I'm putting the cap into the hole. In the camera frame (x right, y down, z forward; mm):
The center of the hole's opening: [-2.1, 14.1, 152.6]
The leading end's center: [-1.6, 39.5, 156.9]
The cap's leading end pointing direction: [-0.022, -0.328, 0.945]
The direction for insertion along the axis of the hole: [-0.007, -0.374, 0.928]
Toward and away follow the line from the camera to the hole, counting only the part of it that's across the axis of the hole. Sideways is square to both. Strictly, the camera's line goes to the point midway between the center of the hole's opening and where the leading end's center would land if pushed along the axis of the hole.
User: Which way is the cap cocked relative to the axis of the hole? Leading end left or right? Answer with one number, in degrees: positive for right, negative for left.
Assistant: -1
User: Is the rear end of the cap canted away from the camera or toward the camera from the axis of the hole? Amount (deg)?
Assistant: 3° toward
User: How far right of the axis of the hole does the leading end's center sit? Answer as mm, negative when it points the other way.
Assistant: 0.8
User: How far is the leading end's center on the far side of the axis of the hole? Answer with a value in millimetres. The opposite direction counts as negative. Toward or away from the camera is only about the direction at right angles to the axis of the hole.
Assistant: 25.2
